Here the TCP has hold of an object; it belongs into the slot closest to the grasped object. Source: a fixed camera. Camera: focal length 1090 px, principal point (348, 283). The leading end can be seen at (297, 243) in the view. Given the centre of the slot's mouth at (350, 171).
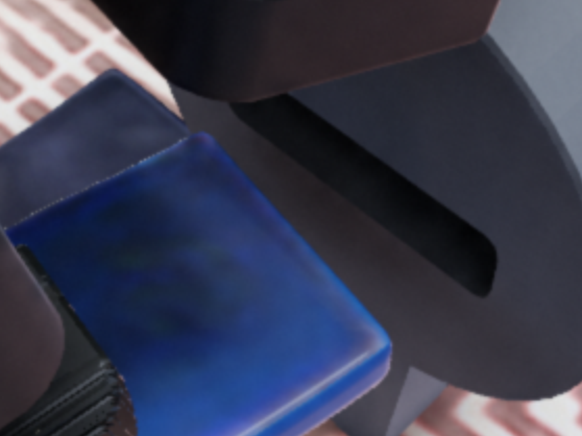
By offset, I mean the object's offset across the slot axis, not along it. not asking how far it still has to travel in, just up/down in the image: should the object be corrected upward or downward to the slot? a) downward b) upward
b
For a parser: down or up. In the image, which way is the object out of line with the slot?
down
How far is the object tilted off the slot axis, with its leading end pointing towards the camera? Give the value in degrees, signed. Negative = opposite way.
3
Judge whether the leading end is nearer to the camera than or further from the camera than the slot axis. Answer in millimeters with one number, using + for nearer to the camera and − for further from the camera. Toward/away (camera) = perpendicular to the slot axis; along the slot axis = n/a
-6.9
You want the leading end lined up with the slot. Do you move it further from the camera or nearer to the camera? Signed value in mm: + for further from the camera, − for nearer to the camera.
-6.9
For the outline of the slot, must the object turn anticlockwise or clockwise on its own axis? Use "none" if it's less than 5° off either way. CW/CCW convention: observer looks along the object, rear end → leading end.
none
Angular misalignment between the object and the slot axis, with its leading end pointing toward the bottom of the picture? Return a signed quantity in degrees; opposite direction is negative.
10
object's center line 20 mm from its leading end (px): (197, 302)
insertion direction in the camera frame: [0.68, -0.62, 0.40]
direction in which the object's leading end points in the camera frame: [0.80, -0.49, 0.35]
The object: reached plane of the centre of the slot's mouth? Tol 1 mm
no
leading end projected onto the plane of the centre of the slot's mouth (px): (349, 198)
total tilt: 10°
